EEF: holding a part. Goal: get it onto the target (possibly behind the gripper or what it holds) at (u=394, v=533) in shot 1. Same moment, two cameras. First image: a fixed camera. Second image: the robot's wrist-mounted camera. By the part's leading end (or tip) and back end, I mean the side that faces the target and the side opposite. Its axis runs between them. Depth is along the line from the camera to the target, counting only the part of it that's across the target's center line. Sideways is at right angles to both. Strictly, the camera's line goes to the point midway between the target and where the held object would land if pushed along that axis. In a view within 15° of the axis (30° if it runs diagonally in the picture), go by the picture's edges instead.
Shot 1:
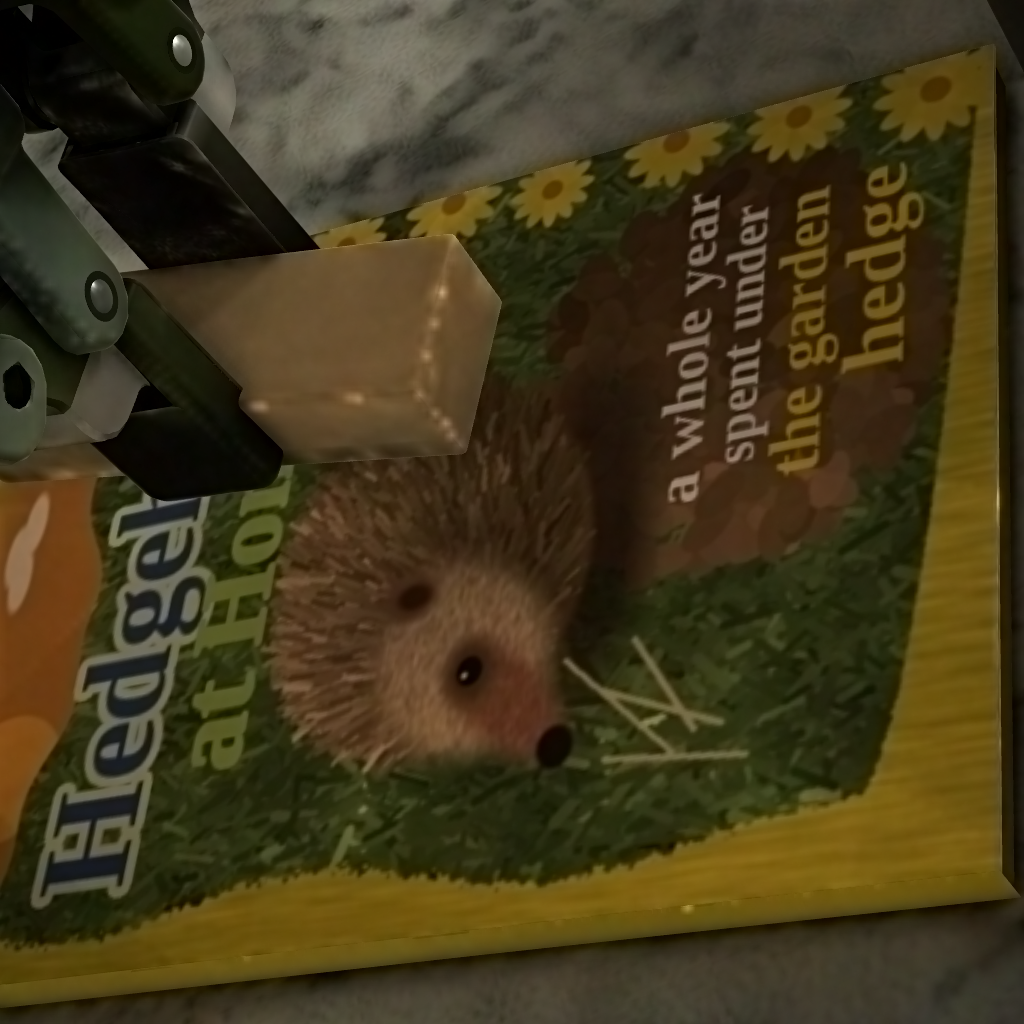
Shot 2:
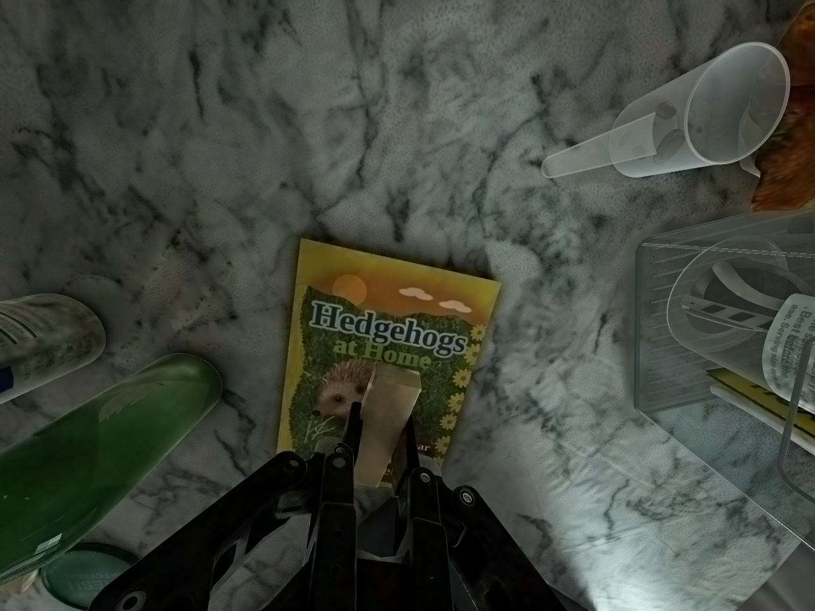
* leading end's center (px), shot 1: [246, 397]
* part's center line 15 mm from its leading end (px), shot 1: [190, 333]
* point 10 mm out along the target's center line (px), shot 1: [359, 499]
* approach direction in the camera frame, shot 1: [0.47, 0.51, 0.72]
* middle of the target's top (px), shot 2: [377, 386]
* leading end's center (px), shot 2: [378, 417]
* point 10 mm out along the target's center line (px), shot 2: [376, 394]
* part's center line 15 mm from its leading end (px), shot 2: [376, 437]
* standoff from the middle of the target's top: 35.6 mm
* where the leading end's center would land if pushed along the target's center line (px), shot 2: [380, 383]
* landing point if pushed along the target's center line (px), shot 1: [379, 527]
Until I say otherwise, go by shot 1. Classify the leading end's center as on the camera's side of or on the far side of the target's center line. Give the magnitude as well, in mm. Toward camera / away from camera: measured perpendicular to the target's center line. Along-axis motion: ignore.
far side, 3.2 mm
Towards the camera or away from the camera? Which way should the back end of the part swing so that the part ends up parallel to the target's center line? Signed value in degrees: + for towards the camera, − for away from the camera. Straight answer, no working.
-2
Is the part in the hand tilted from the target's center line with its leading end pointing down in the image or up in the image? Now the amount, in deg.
down, 3 degrees
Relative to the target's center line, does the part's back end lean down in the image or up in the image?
up
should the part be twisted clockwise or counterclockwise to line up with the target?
counterclockwise
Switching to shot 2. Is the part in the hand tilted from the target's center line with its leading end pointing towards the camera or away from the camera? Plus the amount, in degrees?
towards, 4 degrees
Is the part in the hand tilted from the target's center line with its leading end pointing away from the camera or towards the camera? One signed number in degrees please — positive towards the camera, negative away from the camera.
+4
